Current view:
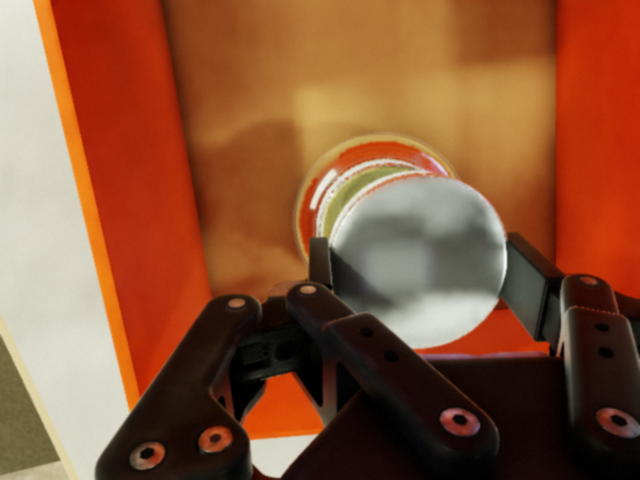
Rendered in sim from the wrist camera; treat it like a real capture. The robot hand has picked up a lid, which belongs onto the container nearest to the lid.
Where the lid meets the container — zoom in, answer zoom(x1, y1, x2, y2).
zoom(220, 110, 540, 430)
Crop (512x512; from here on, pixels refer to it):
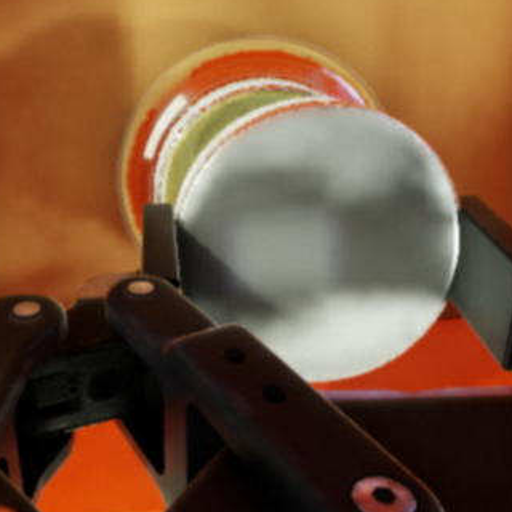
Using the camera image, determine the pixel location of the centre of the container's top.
[268, 197]
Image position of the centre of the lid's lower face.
[307, 233]
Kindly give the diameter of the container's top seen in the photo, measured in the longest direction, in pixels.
225
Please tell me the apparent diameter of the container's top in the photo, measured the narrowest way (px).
215
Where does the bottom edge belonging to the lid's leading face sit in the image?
[302, 361]
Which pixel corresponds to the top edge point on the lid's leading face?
[313, 96]
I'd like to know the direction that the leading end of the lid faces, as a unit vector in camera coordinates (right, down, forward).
[0.01, -0.19, 0.98]
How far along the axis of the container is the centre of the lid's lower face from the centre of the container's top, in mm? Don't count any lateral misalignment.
Unclear when looking along the axis: about 16 to 37 mm. A look from the side would settle it.
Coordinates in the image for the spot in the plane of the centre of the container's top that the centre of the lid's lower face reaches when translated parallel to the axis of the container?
[293, 213]
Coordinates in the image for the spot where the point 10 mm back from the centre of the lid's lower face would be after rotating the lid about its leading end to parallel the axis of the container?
[315, 245]
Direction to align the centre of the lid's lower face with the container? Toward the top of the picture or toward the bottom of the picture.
Up
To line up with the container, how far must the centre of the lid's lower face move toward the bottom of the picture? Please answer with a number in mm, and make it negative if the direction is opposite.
-4.1
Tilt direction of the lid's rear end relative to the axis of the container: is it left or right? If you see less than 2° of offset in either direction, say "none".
none
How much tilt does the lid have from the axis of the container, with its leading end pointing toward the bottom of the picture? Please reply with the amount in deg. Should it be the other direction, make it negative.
2
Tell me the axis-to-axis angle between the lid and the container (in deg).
2
